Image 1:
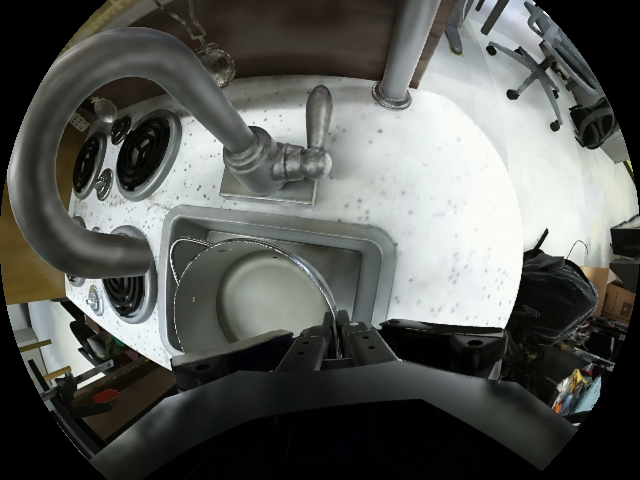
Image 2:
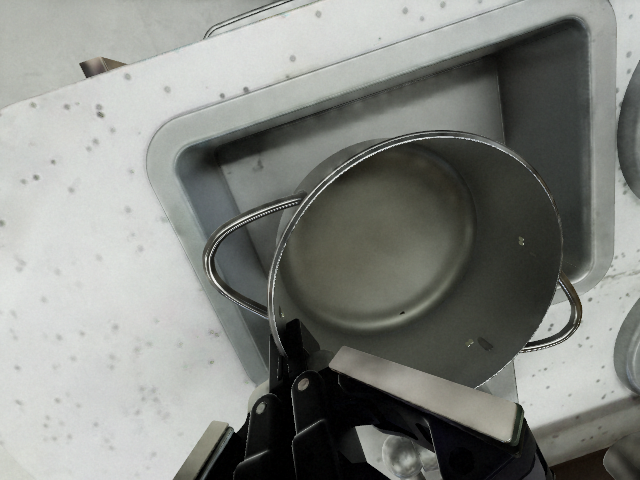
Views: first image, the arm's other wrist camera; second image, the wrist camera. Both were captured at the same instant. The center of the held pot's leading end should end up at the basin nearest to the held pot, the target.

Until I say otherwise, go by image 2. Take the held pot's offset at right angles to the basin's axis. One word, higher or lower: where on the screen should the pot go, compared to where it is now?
higher
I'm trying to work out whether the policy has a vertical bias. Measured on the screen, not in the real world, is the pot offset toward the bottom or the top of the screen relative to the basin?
Bottom
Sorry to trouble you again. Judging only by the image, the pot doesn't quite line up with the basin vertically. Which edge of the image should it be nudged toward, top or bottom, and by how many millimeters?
Top, 9.0 mm
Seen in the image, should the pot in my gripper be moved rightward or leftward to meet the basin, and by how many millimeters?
Rightward, 20.8 mm
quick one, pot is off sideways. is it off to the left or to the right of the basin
to the left
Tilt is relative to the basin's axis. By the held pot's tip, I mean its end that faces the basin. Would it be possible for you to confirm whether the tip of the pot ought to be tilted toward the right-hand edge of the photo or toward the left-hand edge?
It ought to be tilted toward the right-hand edge.
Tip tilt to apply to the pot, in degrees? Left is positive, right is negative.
-3°
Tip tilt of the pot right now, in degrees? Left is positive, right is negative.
+3°
